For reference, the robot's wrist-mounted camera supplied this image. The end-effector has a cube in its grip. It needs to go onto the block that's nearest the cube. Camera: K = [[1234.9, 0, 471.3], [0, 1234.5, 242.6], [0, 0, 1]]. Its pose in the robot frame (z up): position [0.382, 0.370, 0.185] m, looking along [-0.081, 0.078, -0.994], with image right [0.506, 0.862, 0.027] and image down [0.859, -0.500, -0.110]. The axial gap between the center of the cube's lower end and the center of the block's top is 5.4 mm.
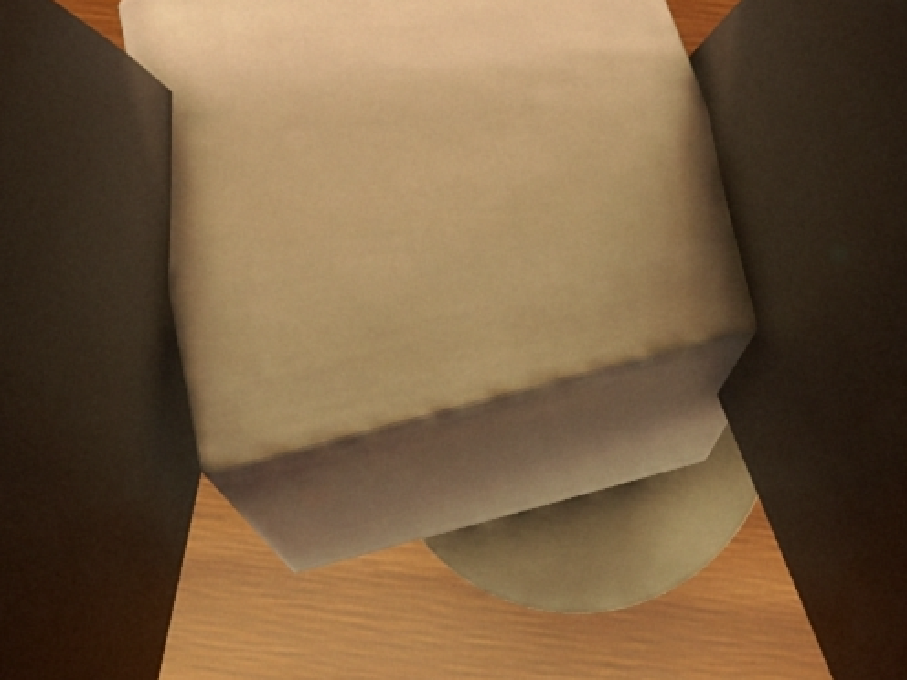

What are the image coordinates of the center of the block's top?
(577, 408)

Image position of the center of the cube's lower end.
(452, 330)

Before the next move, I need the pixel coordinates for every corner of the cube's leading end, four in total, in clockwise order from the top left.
(217, 211), (589, 119), (710, 461), (292, 576)

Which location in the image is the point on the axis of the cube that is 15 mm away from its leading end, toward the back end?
(445, 249)

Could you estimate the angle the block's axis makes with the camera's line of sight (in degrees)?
6.5

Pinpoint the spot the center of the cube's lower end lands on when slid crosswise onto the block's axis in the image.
(586, 409)

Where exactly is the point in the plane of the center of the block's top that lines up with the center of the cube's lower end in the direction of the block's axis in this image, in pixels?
(451, 333)

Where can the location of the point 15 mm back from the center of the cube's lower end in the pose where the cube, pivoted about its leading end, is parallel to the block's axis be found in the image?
(455, 320)

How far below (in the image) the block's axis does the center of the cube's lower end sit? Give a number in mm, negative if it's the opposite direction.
-5.8

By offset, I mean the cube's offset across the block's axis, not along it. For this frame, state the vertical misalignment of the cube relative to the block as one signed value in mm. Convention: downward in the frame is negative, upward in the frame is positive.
+5.8 mm

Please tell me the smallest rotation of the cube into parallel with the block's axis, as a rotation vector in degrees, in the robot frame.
[7, 16, 0]

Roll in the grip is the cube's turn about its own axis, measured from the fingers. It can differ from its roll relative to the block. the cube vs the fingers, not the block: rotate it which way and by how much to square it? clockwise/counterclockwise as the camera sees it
clockwise, 10.1°

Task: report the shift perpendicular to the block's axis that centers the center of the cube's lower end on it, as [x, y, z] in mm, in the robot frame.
[10.0, 5.6, 0.0]

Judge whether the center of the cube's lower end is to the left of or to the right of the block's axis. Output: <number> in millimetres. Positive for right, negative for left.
-9.9

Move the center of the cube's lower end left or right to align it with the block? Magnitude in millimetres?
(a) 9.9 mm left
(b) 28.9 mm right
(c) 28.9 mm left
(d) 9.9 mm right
d

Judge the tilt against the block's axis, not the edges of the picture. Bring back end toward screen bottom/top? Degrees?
Toward screen bottom, 17.6°

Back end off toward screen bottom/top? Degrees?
Toward screen top, 17.6°

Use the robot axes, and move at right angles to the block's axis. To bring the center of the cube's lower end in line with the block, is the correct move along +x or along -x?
+x

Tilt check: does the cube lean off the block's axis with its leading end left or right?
right
